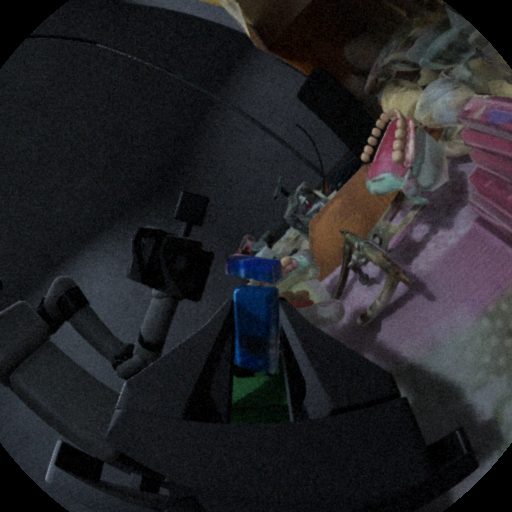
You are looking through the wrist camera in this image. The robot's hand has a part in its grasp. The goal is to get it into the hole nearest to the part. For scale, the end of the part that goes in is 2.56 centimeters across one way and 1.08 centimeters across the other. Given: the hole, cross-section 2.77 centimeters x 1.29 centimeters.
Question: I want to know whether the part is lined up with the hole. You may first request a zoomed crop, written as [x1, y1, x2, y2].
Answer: [140, 250, 310, 420]
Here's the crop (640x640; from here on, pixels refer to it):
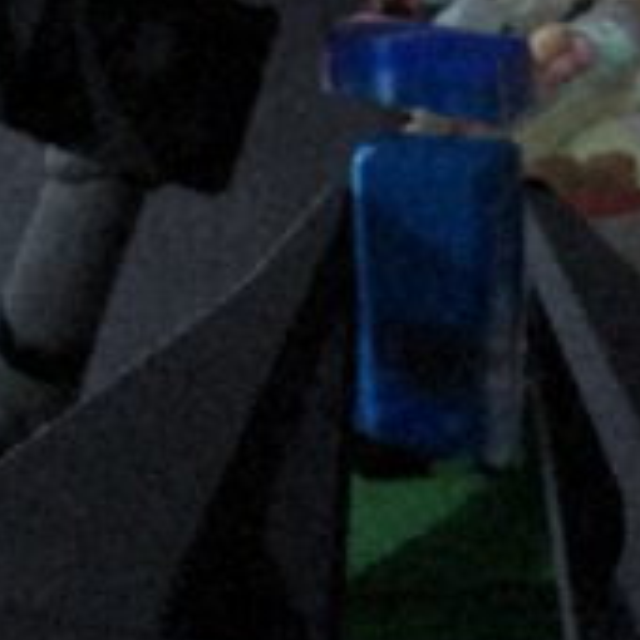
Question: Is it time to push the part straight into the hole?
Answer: No. Roll the part 27° anticlockwise, as seen from its rear end. Then push it straight in.
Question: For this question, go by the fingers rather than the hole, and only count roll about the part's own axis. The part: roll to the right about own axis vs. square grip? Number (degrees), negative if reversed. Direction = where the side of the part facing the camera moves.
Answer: -19
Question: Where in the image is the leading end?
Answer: (438, 440)
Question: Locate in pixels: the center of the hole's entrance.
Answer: (437, 449)
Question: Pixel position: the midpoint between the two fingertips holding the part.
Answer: (438, 214)
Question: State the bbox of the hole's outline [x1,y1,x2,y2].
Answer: [351, 418, 524, 481]
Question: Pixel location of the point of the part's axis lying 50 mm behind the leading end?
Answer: (448, 159)
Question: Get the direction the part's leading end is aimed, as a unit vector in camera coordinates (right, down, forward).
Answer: [-0.03, 0.97, 0.25]
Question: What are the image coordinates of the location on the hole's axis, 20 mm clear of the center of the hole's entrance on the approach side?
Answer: (442, 356)
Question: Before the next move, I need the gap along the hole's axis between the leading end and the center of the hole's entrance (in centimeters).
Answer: 0.22 cm
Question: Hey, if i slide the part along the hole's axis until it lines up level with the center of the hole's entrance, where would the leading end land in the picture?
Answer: (438, 449)
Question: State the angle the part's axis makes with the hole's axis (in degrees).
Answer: 2°
